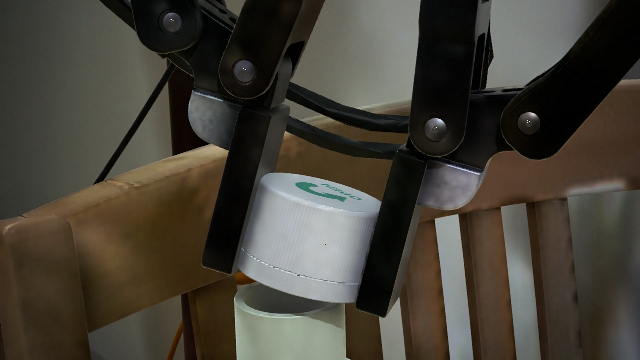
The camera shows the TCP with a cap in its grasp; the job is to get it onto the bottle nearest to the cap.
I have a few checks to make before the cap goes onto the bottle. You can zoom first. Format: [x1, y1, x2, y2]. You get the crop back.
[210, 90, 480, 360]
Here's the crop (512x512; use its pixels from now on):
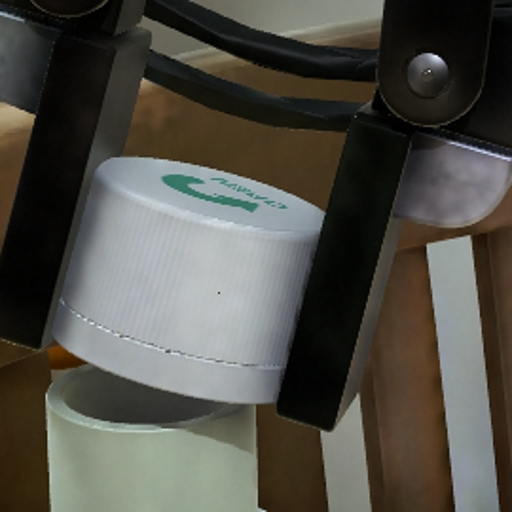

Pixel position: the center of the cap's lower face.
(174, 358)

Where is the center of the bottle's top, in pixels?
(150, 390)

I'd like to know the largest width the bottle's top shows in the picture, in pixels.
210 px

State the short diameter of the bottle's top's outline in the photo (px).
77 px

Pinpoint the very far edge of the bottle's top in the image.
(149, 352)

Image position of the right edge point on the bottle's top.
(256, 386)

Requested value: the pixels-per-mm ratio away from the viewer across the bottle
3.1

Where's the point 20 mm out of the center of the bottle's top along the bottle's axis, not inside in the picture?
(145, 232)

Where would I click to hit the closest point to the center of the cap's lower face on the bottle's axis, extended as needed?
(149, 350)

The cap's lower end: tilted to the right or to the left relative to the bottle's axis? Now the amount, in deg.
left, 16°

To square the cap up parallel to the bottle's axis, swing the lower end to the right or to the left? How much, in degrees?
right, 16°

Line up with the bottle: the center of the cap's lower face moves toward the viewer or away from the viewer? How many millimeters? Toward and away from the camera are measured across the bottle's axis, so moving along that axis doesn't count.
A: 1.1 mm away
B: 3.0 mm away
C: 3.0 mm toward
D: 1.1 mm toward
B

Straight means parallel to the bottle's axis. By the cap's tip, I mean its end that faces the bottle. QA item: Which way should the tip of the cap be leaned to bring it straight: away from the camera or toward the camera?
The tip should be leaned 6° away from the camera.

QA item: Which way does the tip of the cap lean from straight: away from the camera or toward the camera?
The tip leans 6° toward the camera.
